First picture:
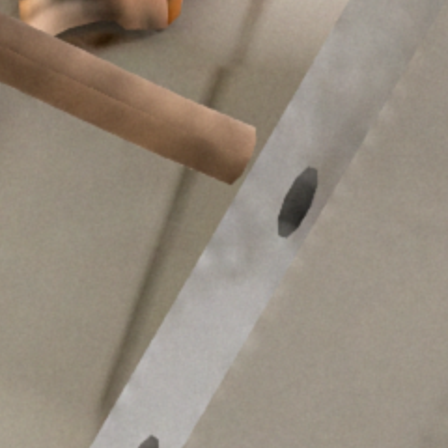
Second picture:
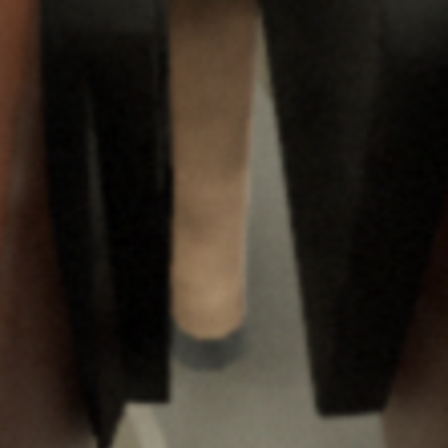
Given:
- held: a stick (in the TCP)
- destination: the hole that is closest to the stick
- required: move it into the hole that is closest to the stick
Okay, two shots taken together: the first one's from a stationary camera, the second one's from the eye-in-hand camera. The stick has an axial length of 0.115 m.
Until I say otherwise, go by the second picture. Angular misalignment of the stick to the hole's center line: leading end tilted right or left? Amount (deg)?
left, 1°

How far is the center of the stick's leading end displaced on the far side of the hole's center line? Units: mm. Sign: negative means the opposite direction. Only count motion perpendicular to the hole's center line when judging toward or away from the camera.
-2.6

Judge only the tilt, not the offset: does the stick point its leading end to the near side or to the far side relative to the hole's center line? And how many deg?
near side, 1°
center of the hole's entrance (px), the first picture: (297, 201)
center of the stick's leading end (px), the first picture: (241, 156)
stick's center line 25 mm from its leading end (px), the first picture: (48, 70)
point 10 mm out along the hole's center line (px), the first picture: (223, 168)
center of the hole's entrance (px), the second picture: (208, 335)
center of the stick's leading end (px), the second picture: (208, 309)
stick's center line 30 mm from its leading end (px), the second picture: (209, 90)
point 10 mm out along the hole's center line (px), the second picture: (207, 283)
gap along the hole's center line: 9.1 mm
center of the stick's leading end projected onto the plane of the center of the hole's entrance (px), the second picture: (209, 355)
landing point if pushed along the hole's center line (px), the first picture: (309, 186)

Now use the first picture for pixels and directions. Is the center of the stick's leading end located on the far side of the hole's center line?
no

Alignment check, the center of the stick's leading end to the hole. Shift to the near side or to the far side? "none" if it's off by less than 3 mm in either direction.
none
